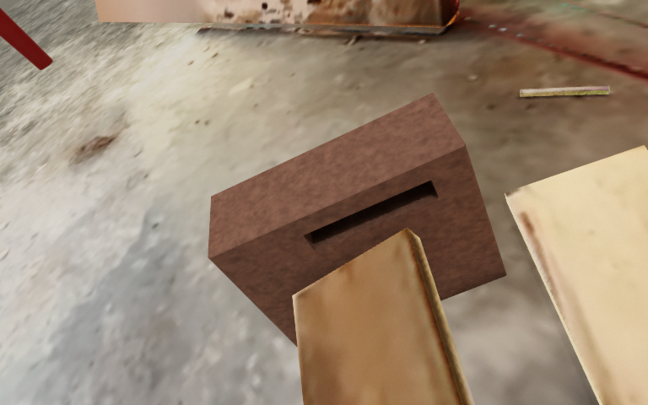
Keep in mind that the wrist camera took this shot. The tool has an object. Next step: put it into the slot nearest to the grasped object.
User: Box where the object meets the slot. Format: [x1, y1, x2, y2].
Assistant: [200, 75, 530, 405]
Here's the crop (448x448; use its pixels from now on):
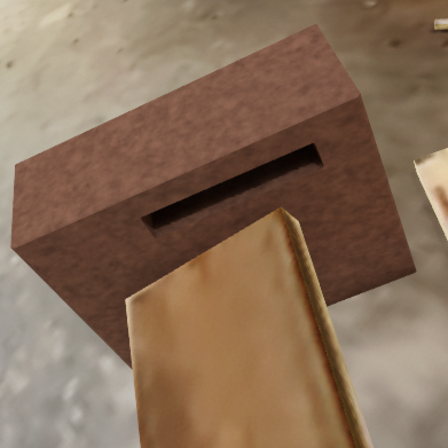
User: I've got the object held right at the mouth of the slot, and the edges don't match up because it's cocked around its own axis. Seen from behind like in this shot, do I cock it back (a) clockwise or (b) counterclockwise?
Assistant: a
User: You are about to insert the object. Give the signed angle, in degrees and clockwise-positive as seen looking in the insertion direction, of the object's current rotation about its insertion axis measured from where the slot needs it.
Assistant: -16°
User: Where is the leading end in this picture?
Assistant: (207, 260)
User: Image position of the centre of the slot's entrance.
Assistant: (231, 192)
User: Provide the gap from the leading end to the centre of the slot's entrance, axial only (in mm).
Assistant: 17.5 mm
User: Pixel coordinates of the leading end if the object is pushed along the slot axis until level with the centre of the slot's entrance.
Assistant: (194, 207)
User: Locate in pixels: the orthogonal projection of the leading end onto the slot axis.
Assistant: (247, 245)
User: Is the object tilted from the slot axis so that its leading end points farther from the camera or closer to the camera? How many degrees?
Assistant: Closer, 2 degrees
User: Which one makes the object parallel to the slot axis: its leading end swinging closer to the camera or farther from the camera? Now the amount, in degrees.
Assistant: Farther, 2 degrees
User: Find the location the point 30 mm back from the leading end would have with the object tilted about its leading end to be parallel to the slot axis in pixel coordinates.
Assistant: (236, 377)
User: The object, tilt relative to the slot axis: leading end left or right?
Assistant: Right
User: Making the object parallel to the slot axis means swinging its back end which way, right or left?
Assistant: Right
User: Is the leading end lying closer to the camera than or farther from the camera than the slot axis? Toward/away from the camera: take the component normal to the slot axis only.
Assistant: Farther
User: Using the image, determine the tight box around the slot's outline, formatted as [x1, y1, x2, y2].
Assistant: [139, 142, 324, 238]
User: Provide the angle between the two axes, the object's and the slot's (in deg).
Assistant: 3 degrees
